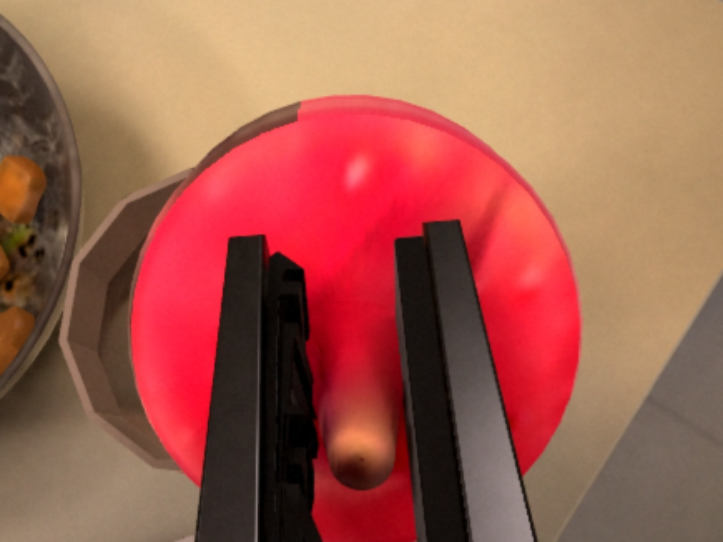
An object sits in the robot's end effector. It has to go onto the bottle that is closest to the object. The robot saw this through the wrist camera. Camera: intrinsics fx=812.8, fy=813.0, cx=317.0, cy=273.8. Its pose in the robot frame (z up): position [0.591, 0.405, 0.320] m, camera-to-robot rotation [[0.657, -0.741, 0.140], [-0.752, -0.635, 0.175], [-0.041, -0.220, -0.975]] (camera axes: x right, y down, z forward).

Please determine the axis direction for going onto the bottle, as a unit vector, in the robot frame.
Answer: [0.00, 0.00, -1.00]
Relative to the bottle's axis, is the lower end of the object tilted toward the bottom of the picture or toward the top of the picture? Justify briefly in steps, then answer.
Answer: Lower end at (350, 300)
50 mm back along its center line: (353, 412)
If it were straight, that would be at (349, 197)
The difference has a component of 206.7 px toward the bottom of the picture
At about 10.75 px/mm, that's 206.7 / 10.75 = 19.2 mm
Its rear end leans asin(19.2 / 50) = 23° that way, so its lower end points toward the top of the picture
=> up
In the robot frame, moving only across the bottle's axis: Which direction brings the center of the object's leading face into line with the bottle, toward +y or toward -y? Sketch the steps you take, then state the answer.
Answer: Move to the right ≈ -23.1 mm, along [0.66, -0.75, 0.00]
Move toward the bottom of the picture ≈ -0.8 mm, along [-0.75, -0.66, 0.00]
y: -23.1 × -0.75 + -0.8 × -0.66 = 17.9 mm
=> +y
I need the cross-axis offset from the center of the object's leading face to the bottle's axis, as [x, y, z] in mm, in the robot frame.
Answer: [-14.6, 17.9, 0.0]
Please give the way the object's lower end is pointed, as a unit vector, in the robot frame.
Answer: [0.29, 0.26, -0.92]
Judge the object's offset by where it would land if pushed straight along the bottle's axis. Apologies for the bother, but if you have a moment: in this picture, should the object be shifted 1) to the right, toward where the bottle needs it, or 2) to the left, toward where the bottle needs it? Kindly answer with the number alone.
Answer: 2
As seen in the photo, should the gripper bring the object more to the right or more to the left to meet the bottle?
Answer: It should bring it more to the left.
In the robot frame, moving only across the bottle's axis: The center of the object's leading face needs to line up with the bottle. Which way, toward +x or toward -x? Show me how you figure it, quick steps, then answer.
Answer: Move to the right ≈ -23.1 mm, along [0.66, -0.75, 0.00]
Move toward the bottom of the picture ≈ -0.8 mm, along [-0.75, -0.66, 0.00]
x: -23.1 × 0.66 + -0.8 × -0.75 = -14.6 mm
=> -x
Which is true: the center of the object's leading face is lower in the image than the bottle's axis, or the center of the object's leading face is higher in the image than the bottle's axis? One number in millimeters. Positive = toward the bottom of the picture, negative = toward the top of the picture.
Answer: +0.8
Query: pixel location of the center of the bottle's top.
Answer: (216, 314)
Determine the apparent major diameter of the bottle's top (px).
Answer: 315
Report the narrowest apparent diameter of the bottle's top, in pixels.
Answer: 302
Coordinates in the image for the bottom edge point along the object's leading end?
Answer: (351, 489)
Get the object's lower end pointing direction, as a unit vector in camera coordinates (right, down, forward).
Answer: [0.03, -0.17, 0.98]
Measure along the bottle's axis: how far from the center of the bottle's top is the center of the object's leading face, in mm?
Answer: Unclear from nearly end-on: about 13 to 28 mm. A side view would settle it.
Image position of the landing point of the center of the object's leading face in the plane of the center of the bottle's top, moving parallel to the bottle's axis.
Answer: (350, 318)
